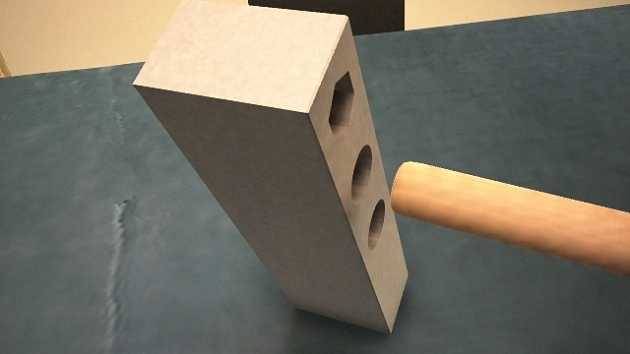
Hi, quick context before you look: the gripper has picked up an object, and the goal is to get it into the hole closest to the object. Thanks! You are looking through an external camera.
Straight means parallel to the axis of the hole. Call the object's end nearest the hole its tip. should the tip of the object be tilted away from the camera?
yes
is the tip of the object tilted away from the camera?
no
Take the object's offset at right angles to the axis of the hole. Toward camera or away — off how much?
3.4 mm toward the camera.
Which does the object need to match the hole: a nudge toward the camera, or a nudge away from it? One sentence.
It needs a nudge away from the camera.
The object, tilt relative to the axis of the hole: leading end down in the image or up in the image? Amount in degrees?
3 deg up
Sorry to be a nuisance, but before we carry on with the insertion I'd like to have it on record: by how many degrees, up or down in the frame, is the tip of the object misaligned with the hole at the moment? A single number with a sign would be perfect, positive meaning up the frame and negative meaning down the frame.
+3°
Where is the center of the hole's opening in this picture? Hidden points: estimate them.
(362, 174)
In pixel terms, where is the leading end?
(396, 185)
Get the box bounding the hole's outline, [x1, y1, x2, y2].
[351, 144, 371, 204]
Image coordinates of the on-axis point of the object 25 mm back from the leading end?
(490, 209)
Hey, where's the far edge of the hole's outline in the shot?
(370, 176)
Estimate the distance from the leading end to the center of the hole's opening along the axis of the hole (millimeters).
10.9
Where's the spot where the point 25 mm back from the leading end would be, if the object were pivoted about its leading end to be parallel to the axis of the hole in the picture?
(491, 204)
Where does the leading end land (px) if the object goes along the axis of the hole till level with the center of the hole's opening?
(357, 178)
